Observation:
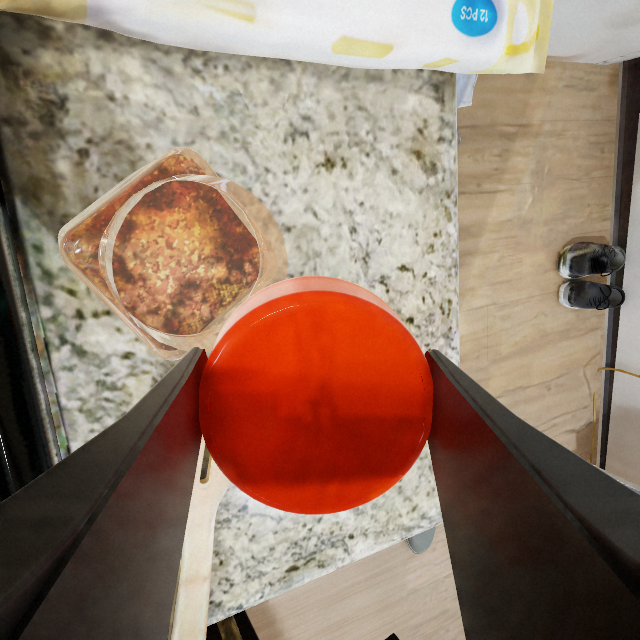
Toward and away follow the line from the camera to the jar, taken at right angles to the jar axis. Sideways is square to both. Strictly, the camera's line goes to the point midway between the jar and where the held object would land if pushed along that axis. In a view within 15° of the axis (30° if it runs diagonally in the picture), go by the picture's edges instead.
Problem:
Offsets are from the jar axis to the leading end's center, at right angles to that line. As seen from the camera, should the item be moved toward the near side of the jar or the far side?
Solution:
near
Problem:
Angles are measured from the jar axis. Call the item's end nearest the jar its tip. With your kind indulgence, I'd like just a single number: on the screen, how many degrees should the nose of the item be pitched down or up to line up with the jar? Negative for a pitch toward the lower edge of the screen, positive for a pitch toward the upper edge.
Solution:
-13.1°
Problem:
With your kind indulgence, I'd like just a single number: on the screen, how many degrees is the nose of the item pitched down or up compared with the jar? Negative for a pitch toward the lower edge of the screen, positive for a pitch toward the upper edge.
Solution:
+13.1°
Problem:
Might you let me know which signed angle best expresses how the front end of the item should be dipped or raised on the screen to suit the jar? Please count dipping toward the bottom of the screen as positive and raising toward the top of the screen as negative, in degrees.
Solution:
+13.1°
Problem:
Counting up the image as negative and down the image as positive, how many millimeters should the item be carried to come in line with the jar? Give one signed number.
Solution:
-14 mm
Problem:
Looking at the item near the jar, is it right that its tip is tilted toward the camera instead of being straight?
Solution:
No
